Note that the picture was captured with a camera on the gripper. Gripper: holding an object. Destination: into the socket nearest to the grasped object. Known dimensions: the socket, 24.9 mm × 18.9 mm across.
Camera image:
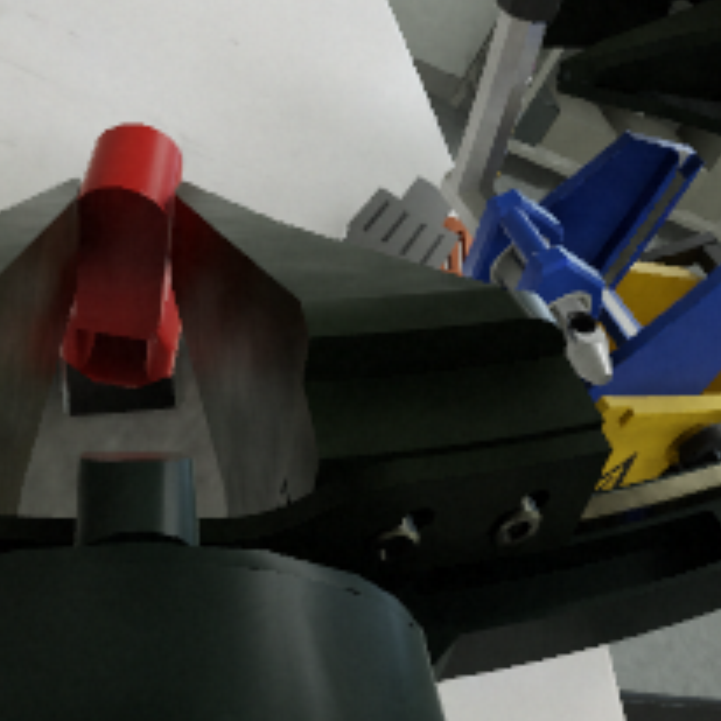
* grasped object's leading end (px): (122, 357)
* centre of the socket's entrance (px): (121, 369)
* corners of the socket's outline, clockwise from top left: (59, 331), (176, 321), (185, 406), (64, 416)
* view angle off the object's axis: 35 degrees

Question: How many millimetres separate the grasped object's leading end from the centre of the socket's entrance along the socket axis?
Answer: Unclear from nearly end-on: roughly 0 to 20 mm. A side view would help.
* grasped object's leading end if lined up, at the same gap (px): (121, 366)
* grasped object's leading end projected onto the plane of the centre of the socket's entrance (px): (122, 360)

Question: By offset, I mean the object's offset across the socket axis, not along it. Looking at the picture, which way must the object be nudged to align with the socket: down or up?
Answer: Down

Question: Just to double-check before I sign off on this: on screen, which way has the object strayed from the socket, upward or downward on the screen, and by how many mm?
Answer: Upward, 2 mm

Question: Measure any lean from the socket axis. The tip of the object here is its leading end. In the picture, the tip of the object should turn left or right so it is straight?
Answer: right

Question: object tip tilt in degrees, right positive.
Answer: -2

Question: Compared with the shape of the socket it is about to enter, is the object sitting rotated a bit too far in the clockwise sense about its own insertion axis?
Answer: Yes

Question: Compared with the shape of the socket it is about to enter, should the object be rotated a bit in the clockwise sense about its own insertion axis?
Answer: No

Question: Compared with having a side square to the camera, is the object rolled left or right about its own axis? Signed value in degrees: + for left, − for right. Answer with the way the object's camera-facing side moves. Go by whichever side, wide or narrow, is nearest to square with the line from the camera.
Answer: 9

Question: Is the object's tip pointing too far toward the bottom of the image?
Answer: Yes

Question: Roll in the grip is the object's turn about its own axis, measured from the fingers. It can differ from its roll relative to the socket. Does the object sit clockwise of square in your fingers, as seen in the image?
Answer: Yes

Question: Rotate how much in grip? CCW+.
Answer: +11°
